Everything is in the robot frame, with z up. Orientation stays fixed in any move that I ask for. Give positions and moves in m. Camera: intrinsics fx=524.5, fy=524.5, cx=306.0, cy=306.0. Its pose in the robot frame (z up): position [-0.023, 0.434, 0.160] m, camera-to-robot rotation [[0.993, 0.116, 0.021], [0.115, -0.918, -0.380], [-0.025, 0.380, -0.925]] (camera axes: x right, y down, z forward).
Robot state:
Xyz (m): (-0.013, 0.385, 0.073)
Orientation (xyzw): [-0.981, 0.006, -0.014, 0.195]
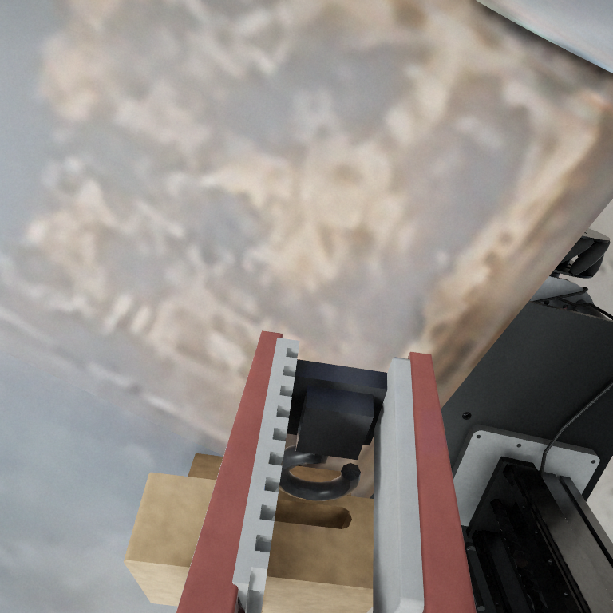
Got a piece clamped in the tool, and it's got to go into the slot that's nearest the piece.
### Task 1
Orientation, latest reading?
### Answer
[-0.981, 0.006, -0.014, 0.195]
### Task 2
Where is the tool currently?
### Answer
(-0.013, 0.385, 0.073)
